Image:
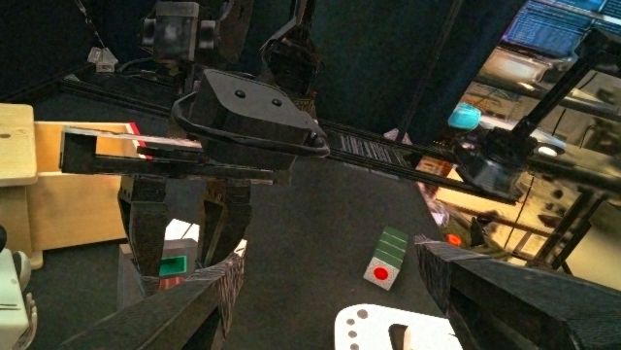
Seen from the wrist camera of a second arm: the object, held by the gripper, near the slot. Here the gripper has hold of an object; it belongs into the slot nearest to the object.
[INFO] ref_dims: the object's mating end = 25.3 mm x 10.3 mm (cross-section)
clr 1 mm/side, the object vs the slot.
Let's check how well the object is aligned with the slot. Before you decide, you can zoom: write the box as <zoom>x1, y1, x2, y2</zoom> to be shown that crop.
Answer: <zoom>120, 250, 220, 350</zoom>
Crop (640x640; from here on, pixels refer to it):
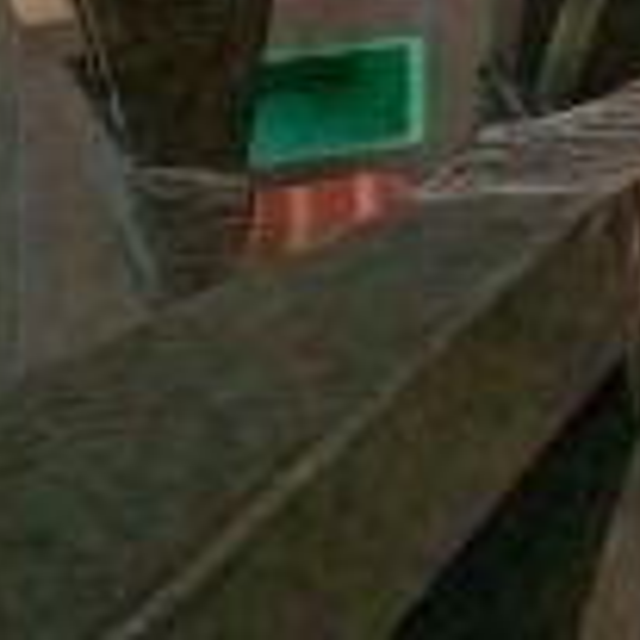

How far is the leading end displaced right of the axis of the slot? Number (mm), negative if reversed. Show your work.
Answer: Leading end at (291, 226), slot at (298, 104)
Gap along the axis ≈ 8.7 mm
Pushed straight in, it lands at (278, 207)
Its miss has a component of 21.2 px left
Scale that way ≈ 8.36 px/mm
Offset = 21.2 / 8.36 = 2.5 mm
Answer: -2.5

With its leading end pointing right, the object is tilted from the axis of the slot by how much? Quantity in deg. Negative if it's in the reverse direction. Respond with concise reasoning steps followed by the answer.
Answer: Leading end at (291, 226)
10 mm back along its center line: (305, 254)
If it were straight, that would be at (306, 249)
The difference has a component of 1.4 px left
At about 8.84 px/mm, that's 1.4 / 8.84 = 0.2 mm
Its tail end leans asin(0.2 / 10) = 1° that way, so its leading end points right
Answer: +1

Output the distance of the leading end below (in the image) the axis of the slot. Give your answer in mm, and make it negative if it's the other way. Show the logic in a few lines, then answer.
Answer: Leading end at (291, 226), slot at (298, 104)
Gap along the axis ≈ 8.7 mm
Pushed straight in, it lands at (278, 207)
Its miss has a component of 99.4 px down in the image
Scale that way ≈ 7.74 px/mm
Offset = 99.4 / 7.74 = 12.8 mm
Answer: +12.8
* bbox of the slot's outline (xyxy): [183, 44, 408, 168]
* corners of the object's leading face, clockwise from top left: (179, 206), (395, 167), (397, 245), (182, 287)
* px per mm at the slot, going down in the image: 7.7
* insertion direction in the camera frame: [-0.53, -0.03, 0.85]
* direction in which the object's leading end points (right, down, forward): [-0.51, -0.09, 0.85]
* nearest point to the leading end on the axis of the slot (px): (311, 121)
